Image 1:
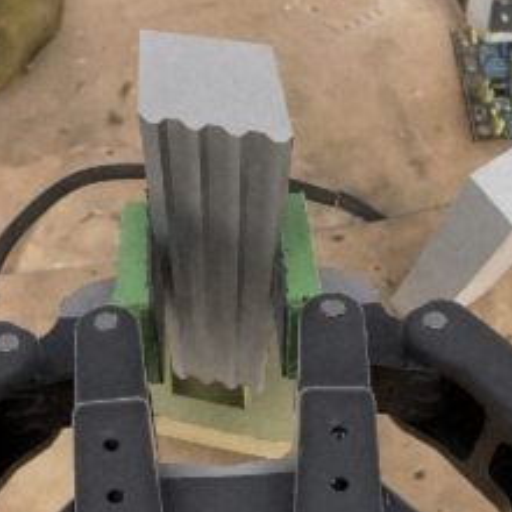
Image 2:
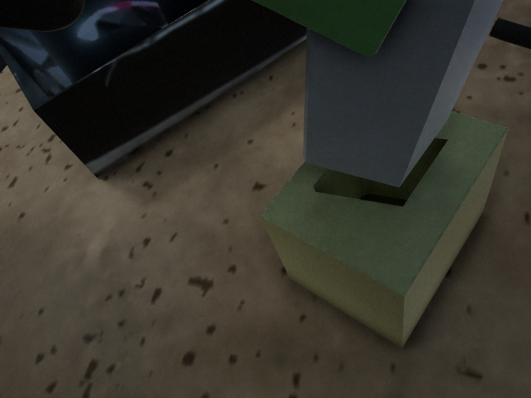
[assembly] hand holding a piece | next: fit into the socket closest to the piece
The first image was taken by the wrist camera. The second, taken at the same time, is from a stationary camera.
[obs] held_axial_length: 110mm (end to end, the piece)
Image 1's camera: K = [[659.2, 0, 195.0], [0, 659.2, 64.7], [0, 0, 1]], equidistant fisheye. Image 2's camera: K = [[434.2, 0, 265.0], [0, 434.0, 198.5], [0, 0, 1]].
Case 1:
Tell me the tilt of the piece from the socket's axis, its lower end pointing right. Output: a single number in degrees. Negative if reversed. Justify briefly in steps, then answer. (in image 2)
Lower end at (374, 139)
30 mm back along its center line: (395, 60)
If it were straight, that would be at (369, 55)
The difference has a component of 25.5 px right
At about 4.46 px/mm, that's 25.5 / 4.46 = 5.7 mm
Its top leans asin(5.7 / 30) = 11° that way, so its lower end points left
=> -11
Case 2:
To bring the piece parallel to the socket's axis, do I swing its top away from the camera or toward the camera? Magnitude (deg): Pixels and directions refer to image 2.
4° away
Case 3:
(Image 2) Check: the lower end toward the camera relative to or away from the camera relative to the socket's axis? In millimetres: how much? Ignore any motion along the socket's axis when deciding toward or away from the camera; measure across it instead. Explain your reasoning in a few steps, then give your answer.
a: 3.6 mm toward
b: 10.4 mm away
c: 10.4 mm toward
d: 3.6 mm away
Image 2: lower end at (374, 139), socket at (378, 164)
Image 1: lower end at (214, 346), socket at (204, 359)
Let g be the gap along the axis, d the offset away from image 2's camera, and s the offset to the right in image 2
s ≈ -0.8 mm
In image 2 it looks 7.3 mm out along the axis: 0.61 g + 0.79 d = 7.3
In image 1 it looks 3.7 mm across the axis (right is positive): -0.97 d - 0.24 s = 3.7
Solving: g = 16.7 mm, d = -3.6 mm
=> a
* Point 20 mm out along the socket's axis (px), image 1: (202, 344)
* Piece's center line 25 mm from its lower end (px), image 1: (213, 307)
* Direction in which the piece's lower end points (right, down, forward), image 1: [0.03, 0.78, 0.62]
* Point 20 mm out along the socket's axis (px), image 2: (376, 122)
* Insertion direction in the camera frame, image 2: [0.24, 0.55, 0.80]
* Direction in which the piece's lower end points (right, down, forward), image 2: [0.06, 0.50, 0.87]
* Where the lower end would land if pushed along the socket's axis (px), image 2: (376, 173)
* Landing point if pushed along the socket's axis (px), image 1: (214, 358)
